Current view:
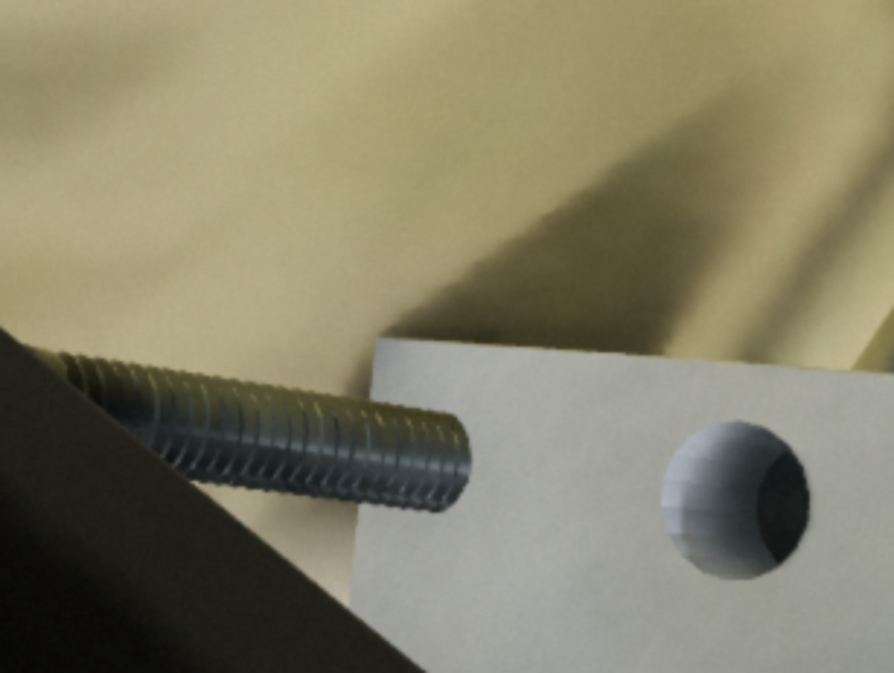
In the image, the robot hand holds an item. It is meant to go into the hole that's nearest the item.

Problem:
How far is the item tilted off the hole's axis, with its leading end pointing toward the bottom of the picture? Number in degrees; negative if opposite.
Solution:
1
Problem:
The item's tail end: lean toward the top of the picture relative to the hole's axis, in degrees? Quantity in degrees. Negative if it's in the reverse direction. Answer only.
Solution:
1
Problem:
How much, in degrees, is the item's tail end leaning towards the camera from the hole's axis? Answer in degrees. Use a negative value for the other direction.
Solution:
-19
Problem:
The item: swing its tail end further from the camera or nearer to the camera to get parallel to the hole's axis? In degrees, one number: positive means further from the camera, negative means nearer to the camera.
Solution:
-19
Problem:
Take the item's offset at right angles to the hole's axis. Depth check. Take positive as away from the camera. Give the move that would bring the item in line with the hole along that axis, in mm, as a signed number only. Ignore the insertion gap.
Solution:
-2.1
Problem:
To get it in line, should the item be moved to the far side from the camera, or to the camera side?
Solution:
To the camera side, 2.1 mm.
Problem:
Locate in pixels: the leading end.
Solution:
(445, 463)
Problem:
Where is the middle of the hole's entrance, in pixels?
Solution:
(734, 500)
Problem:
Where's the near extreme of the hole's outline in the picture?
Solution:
(810, 509)
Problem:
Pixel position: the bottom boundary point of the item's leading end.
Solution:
(439, 514)
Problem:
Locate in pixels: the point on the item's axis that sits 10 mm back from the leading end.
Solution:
(280, 439)
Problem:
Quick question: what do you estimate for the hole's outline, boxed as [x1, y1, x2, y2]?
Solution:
[662, 420, 809, 580]
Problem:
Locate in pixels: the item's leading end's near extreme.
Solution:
(478, 466)
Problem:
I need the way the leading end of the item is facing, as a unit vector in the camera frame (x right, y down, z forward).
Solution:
[0.83, 0.18, 0.53]
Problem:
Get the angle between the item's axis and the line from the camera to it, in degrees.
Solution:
51 degrees
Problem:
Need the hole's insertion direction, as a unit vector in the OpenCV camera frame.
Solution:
[0.61, 0.17, 0.77]
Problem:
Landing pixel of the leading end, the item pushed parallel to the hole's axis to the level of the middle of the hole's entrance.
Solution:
(701, 494)
